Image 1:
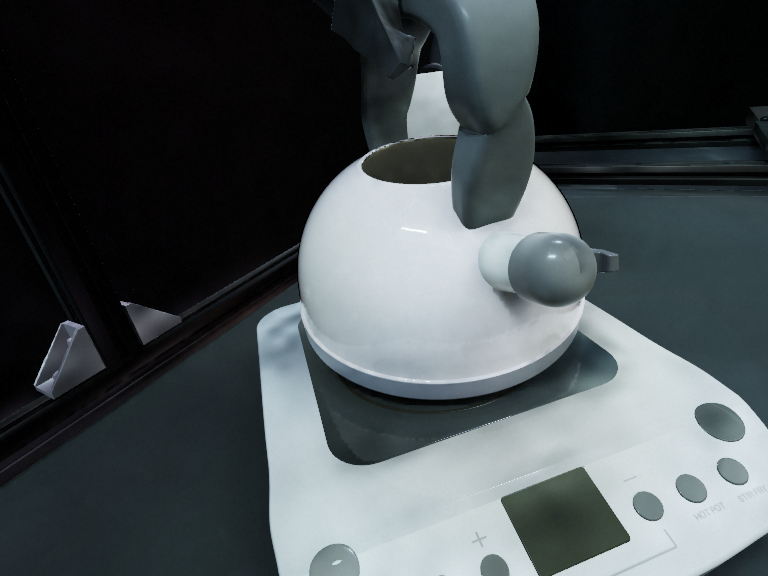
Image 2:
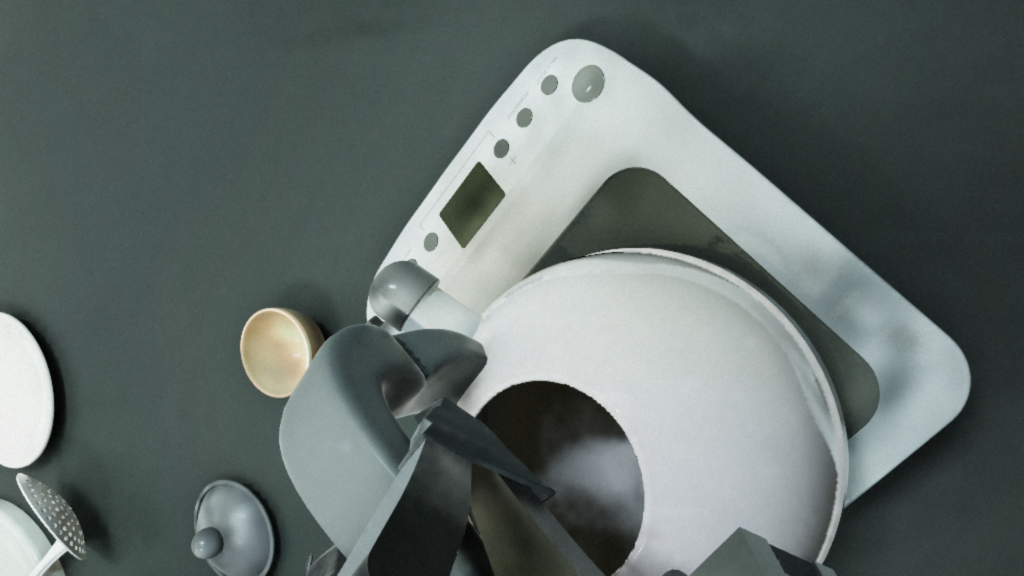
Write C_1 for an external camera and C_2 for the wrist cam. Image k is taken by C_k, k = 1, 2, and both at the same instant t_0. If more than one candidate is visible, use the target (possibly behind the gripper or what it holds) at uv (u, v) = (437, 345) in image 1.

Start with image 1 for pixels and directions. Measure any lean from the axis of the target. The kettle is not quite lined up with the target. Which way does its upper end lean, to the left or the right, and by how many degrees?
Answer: To the right, 2.0°

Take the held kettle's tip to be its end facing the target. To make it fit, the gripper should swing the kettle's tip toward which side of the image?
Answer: Right

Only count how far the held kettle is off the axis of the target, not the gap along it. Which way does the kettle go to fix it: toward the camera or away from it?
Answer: Toward the camera, 22 mm.

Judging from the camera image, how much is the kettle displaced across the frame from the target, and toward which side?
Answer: 2 mm toward the right

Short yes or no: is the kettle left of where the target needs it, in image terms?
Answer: No

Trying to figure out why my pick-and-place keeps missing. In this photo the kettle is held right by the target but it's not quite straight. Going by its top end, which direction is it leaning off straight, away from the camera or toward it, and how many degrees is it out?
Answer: Toward the camera, 7.5°

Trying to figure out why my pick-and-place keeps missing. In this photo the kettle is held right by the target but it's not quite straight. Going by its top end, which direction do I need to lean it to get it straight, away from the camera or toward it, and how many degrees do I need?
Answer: Away from the camera, 7.5°

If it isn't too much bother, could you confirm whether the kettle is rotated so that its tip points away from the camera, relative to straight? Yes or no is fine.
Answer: Yes
